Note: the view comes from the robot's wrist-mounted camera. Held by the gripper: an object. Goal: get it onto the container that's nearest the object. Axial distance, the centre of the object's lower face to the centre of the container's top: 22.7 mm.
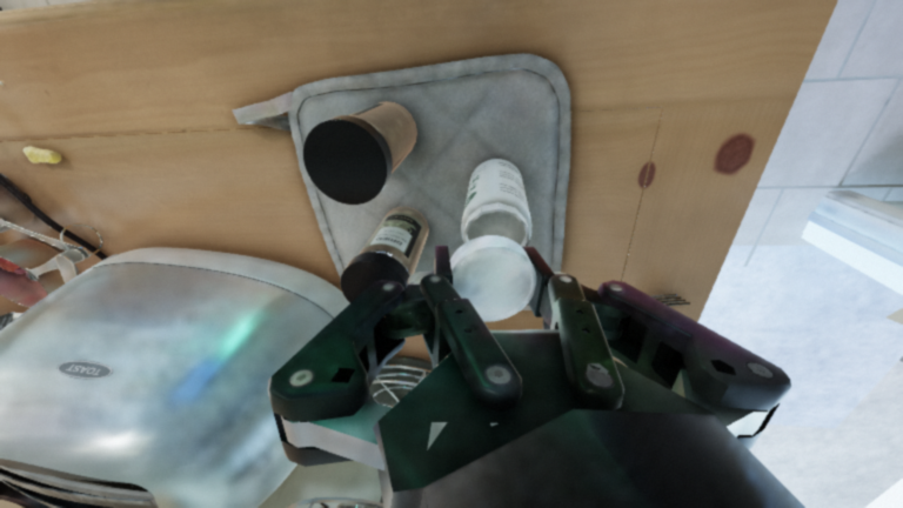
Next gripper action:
Tilt the object's back end 9° left and 3° to the far side, pivoting on its leading end. Move the object 3.9 mm right and 6.5 mm to the near side. Then guide it straight on.
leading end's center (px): [488, 273]
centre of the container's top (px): [495, 239]
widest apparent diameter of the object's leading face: 85 px
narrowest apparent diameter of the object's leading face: 71 px
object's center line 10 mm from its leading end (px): [491, 284]
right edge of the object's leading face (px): [530, 269]
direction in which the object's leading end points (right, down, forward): [-0.05, -0.47, 0.88]
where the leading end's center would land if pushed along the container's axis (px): [488, 249]
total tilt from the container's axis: 10°
